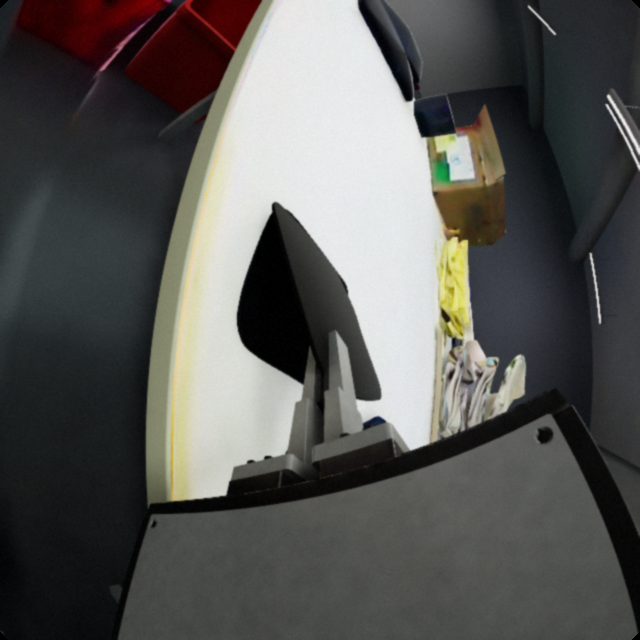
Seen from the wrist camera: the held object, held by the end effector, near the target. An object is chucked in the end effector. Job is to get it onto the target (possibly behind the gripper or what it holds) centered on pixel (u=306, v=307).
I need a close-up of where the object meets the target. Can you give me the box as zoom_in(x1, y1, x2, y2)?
zoom_in(120, 170, 470, 520)
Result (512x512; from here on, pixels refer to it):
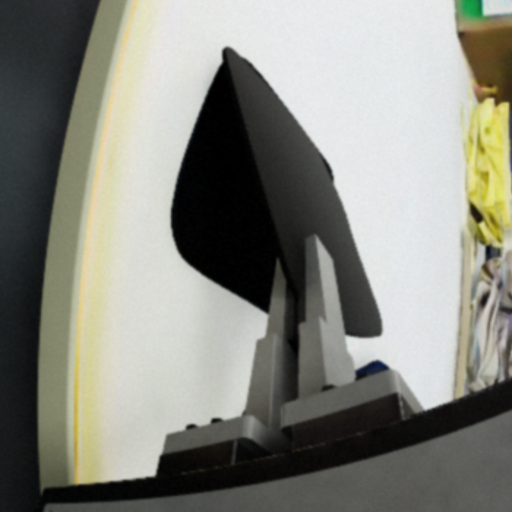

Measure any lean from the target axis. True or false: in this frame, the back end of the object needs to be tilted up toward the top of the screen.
False

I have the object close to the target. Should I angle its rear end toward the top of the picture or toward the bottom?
Bottom

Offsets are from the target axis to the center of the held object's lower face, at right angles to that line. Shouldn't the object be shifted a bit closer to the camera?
No

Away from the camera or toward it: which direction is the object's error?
Toward the camera.

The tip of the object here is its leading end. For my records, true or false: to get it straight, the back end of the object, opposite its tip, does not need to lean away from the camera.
True

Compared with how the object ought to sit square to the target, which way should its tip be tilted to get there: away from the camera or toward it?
Away from the camera
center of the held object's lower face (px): (310, 201)
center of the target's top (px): (273, 200)
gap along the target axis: 33.0 mm
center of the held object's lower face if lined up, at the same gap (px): (328, 197)
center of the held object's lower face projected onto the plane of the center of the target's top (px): (252, 204)
